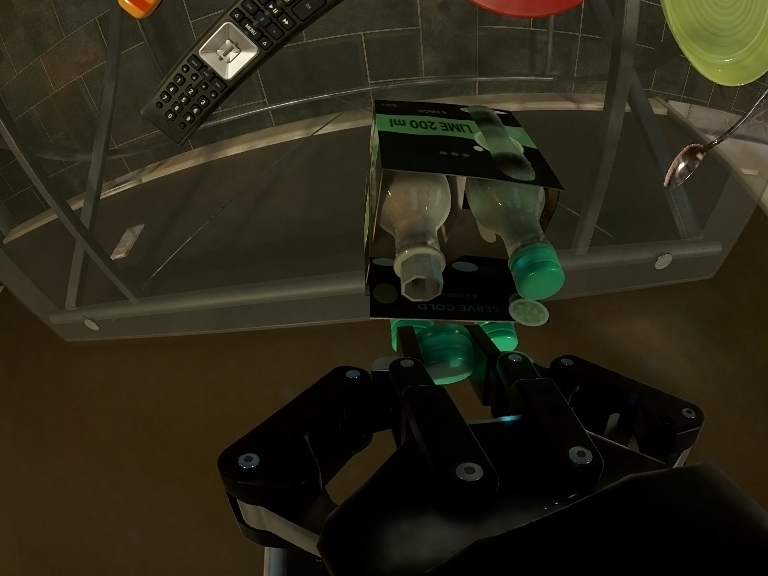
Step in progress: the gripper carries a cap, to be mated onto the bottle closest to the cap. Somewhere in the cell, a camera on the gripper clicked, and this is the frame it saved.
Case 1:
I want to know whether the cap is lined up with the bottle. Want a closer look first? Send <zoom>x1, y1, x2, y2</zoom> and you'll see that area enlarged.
<zoom>340, 250, 490, 400</zoom>
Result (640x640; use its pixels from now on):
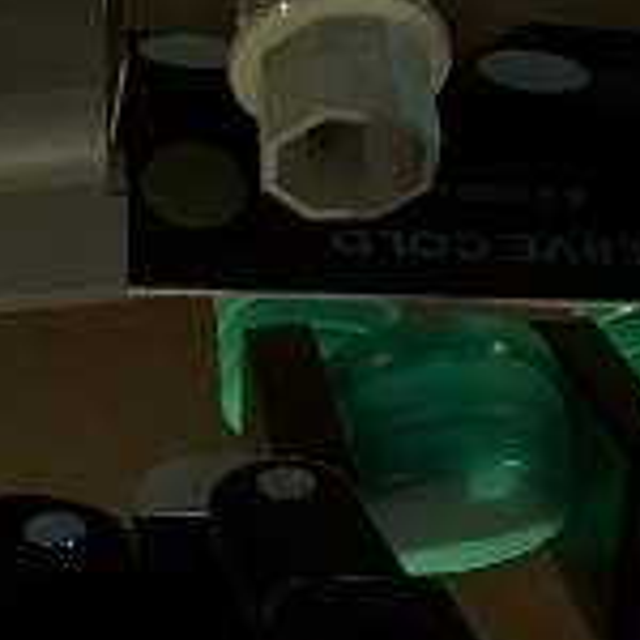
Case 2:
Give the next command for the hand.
Shift the cap 5.8 mm left and 2.5 mm towards the camera. Then guide it straight on.
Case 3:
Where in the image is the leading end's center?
[430, 378]
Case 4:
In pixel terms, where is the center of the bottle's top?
[351, 166]
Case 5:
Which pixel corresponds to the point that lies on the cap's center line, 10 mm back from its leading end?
[441, 464]
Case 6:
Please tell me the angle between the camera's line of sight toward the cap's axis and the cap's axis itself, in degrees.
60
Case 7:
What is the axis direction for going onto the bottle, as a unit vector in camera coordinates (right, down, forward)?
[-0.02, -0.78, 0.63]
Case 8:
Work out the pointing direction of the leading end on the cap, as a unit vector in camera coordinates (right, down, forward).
[-0.03, -0.79, 0.62]
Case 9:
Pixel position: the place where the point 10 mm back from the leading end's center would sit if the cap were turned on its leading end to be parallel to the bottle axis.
[441, 463]
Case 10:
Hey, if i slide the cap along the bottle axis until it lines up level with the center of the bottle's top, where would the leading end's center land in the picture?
[403, 173]
